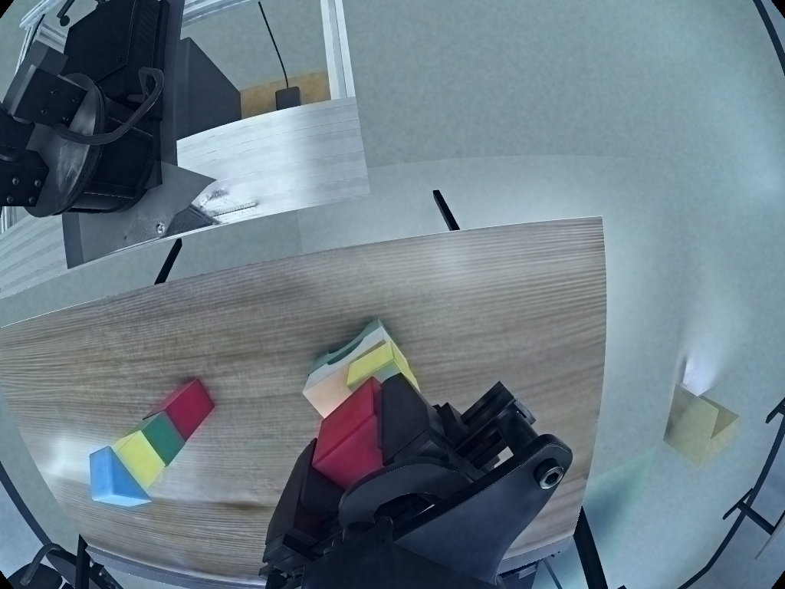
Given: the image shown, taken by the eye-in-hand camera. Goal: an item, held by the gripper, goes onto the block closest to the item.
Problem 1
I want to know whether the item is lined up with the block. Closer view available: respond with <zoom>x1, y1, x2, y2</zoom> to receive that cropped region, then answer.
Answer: <zoom>290, 280, 490, 480</zoom>
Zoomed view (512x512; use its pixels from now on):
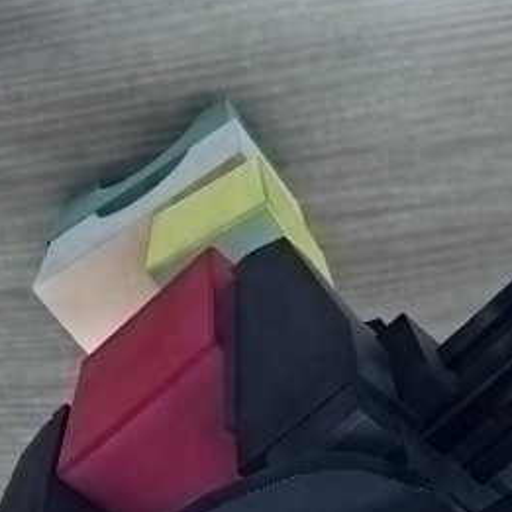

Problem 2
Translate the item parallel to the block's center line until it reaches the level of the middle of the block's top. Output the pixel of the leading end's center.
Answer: (206, 271)

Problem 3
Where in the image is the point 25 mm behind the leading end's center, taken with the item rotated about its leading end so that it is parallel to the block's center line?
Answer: (211, 451)

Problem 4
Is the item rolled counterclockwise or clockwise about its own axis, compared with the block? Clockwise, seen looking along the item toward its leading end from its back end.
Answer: counterclockwise

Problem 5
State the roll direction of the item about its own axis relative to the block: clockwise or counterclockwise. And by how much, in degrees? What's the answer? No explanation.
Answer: counterclockwise, 14 deg

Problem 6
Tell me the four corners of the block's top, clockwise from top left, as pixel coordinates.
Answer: (140, 272), (269, 198), (345, 313), (221, 380)

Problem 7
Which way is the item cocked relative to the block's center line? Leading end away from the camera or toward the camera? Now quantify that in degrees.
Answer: 0 deg

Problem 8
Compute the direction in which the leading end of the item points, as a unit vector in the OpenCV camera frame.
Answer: [-0.07, -0.17, 0.98]

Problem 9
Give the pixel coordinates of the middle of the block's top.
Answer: (244, 294)

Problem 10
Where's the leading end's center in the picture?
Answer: (208, 358)

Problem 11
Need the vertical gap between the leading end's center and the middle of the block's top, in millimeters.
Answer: 33 mm

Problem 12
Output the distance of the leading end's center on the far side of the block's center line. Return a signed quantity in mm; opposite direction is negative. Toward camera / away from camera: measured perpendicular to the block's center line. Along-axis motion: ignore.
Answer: -6

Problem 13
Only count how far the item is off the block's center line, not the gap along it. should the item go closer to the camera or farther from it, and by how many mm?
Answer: farther from the camera, 6 mm
